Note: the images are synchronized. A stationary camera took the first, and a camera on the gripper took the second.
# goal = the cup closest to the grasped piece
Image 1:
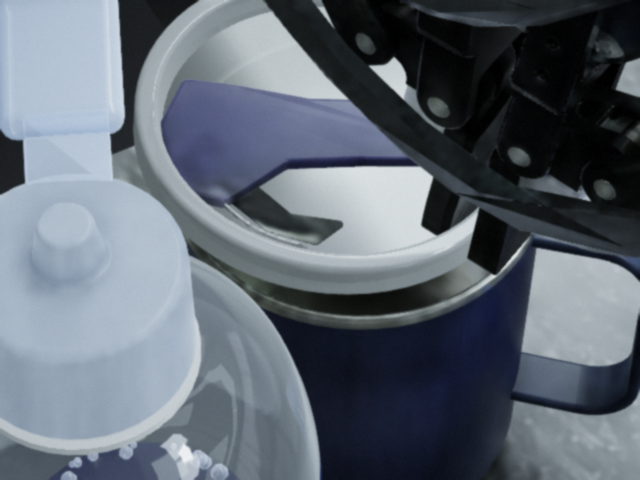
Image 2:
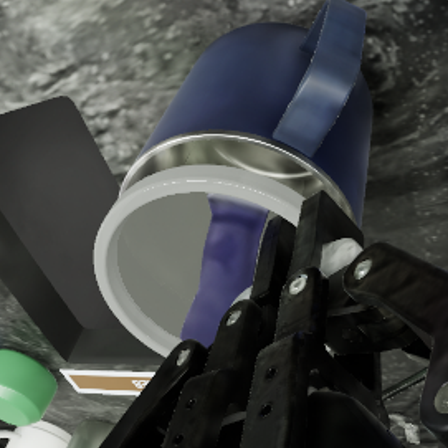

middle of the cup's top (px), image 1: [357, 168]
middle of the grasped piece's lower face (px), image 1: [331, 135]
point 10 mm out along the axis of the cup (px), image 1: [358, 140]
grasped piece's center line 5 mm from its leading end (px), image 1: [334, 120]
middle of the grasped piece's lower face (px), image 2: [223, 277]
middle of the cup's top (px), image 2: [233, 240]
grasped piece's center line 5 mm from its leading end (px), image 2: [220, 286]
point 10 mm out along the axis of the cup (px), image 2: [226, 259]
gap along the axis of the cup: 12.4 mm
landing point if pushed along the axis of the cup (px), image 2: [231, 252]
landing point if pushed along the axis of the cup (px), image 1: [330, 169]

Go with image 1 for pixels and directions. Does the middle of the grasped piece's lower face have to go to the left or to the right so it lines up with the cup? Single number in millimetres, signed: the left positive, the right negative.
-6.2

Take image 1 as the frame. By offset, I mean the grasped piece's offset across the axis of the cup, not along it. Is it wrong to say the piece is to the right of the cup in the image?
Yes

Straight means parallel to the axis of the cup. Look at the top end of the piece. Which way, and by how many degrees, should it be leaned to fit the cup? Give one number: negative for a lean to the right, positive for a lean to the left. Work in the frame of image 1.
+5°

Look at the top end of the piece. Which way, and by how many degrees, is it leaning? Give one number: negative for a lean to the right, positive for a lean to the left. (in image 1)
-5°

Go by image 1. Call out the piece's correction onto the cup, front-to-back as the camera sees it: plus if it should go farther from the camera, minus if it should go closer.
+0.6 mm

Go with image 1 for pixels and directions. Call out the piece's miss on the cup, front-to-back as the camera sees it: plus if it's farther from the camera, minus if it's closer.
-0.6 mm
